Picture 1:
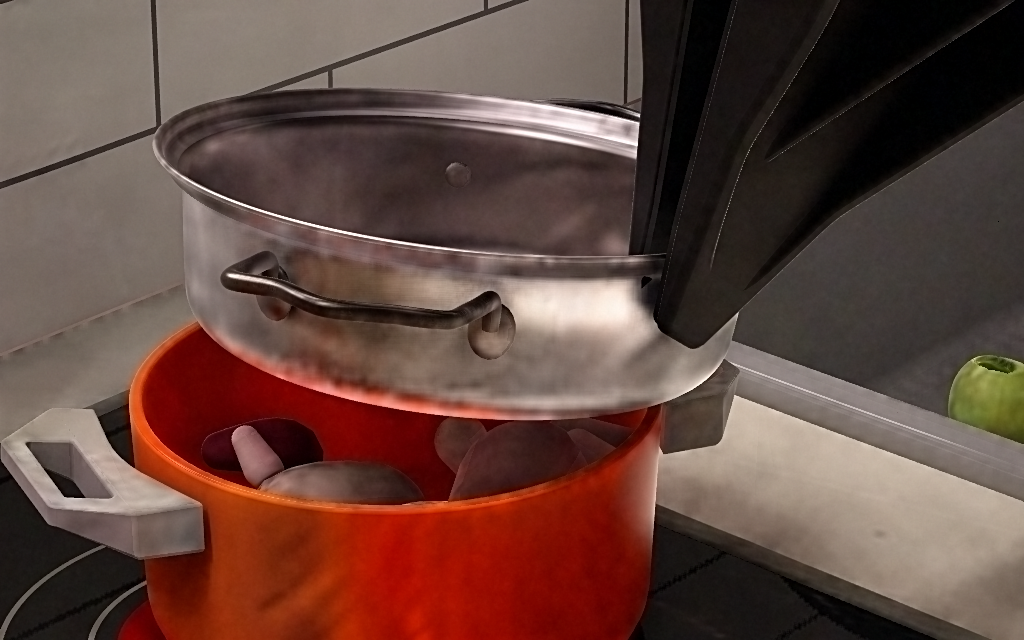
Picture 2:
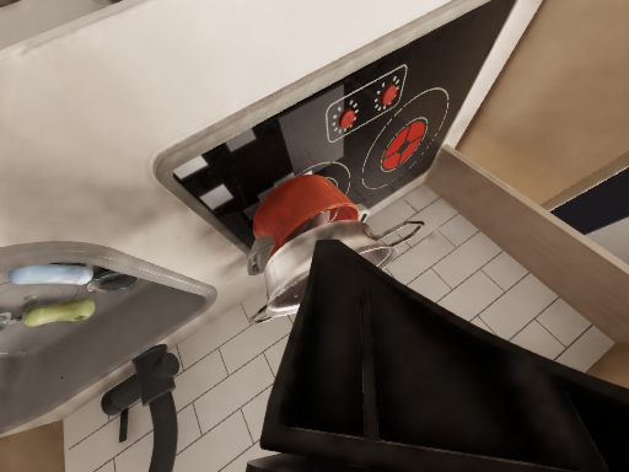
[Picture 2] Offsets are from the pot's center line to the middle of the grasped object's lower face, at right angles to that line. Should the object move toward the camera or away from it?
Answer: away
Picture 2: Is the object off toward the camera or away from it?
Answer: toward
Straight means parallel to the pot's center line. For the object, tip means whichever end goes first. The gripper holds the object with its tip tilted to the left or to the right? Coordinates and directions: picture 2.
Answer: The tip is tilted to the right.
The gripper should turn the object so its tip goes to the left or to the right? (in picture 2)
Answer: So the tip goes to the left.
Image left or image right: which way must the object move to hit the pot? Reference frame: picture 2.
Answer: Image right
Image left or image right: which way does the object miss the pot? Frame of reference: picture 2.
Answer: Image left
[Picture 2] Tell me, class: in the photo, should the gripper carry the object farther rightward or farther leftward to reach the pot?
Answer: It should carry it farther rightward.
